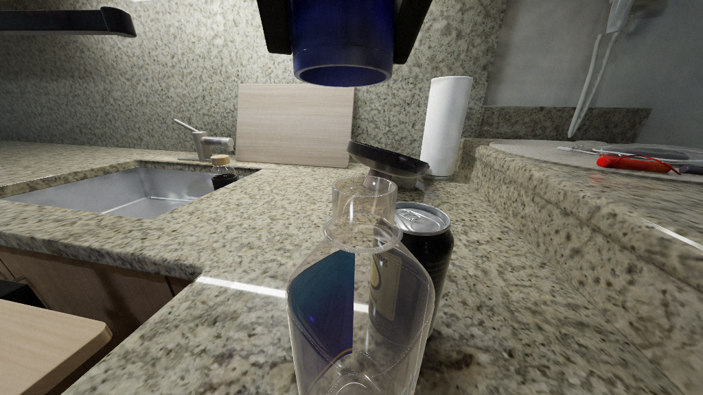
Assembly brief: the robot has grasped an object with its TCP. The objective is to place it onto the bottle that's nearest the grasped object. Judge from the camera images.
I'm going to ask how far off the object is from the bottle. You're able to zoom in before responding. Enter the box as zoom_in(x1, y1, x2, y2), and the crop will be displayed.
zoom_in(150, 0, 470, 320)
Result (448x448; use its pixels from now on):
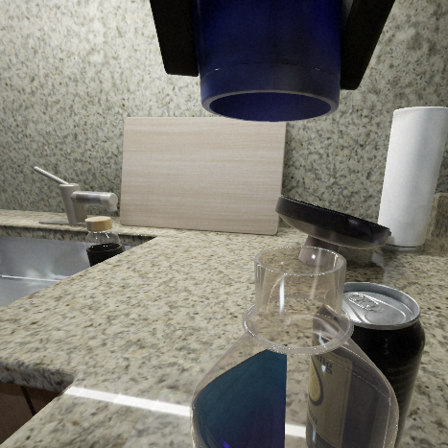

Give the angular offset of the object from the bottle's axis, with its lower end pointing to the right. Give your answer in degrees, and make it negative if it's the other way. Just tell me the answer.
1

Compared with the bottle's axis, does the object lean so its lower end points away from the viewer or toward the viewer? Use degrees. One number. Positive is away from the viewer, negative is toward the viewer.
-5

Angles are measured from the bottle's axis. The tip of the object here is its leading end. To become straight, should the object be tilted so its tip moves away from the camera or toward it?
It should be tilted so its tip moves away from the camera.
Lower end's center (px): (270, 109)
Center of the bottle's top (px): (300, 258)
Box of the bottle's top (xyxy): [254, 245, 346, 277]
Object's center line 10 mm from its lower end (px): (270, 57)
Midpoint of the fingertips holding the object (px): (265, 53)
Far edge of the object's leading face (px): (273, 122)
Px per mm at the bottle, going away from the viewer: 1.2
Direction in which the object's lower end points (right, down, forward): [0.00, 0.95, 0.30]
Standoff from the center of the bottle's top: 36 mm
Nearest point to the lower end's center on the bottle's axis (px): (306, 110)
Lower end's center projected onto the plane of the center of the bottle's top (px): (270, 258)
